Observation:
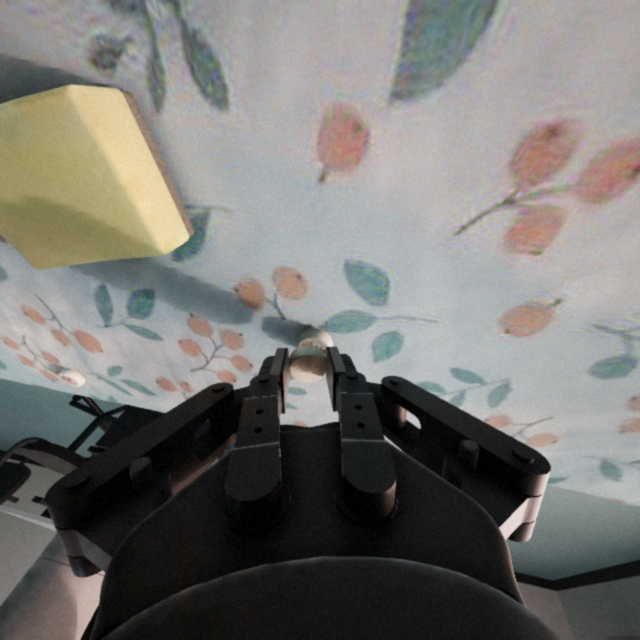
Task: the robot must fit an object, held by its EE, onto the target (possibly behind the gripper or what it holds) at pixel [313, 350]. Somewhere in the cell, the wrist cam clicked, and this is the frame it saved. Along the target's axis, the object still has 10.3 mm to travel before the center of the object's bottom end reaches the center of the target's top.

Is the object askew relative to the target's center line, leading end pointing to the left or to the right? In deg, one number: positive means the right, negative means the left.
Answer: -12.0
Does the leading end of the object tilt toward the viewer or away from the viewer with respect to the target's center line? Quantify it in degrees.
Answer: 11.2° away
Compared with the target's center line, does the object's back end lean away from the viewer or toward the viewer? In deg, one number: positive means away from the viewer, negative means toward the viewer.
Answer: -11.2
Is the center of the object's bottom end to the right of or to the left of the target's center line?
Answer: Left
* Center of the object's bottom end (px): [307, 359]
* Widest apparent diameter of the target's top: 34 px
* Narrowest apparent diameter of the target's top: 23 px
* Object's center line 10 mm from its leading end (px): [307, 369]
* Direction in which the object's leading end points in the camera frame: [-0.06, -0.52, 0.85]
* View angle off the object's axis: 40.0°
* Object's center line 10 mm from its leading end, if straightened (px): [303, 370]
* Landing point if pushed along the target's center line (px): [310, 348]
